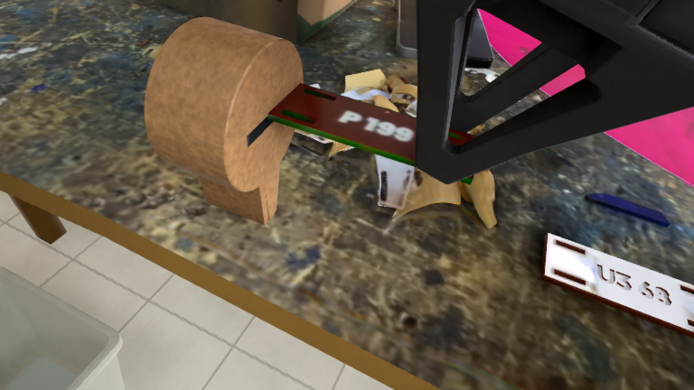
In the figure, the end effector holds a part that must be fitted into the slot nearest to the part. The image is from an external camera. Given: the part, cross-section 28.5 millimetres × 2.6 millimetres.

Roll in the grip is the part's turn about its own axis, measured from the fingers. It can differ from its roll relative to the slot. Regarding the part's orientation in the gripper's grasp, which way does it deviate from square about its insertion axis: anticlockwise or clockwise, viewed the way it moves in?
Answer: Clockwise
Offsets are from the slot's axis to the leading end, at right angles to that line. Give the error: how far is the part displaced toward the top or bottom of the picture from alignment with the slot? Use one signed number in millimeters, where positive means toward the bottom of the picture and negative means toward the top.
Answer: -9.2 mm
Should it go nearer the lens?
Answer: Yes
